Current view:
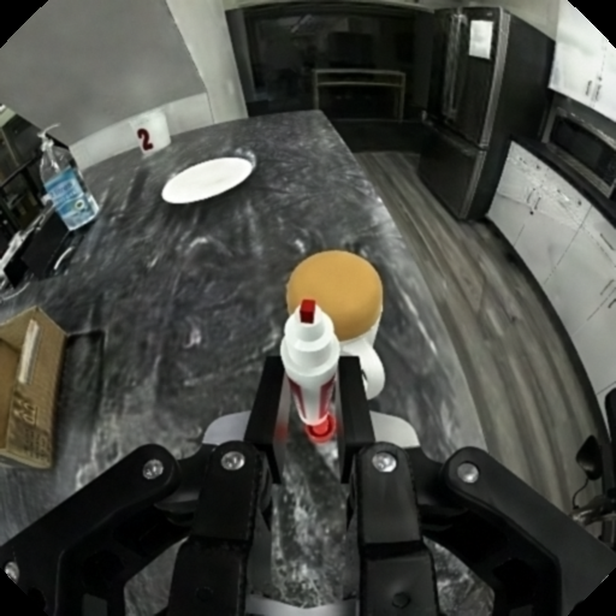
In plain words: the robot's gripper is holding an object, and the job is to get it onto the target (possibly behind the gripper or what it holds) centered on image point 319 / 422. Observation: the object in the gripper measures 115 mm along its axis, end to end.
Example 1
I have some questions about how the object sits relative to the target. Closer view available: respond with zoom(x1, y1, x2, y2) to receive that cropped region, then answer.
zoom(220, 340, 350, 470)
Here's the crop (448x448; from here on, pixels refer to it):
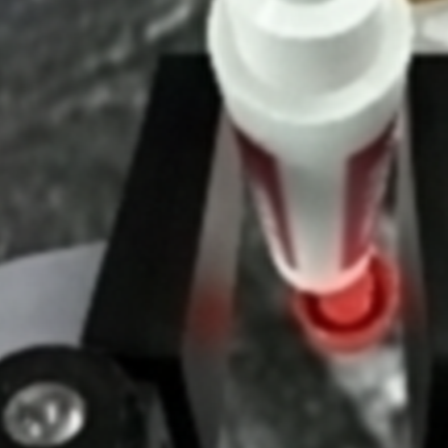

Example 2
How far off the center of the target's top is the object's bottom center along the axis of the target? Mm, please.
Can't tell exactly from nearly end-on: roughly 0 to 12 mm. A side view would help.
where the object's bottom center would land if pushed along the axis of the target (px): (322, 249)
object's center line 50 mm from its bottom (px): (317, 167)
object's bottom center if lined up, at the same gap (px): (342, 280)

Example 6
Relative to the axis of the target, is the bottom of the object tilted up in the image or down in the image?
up
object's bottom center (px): (321, 245)

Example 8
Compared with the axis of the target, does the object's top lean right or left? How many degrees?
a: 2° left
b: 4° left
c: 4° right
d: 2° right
d
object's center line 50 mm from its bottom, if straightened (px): (304, 138)
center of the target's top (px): (343, 283)
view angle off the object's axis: 11°

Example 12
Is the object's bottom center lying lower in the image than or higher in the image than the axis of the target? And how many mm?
higher, 6 mm

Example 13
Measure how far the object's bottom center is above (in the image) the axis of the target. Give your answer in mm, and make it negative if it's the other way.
6
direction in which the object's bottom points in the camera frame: [0.03, 0.54, 0.84]
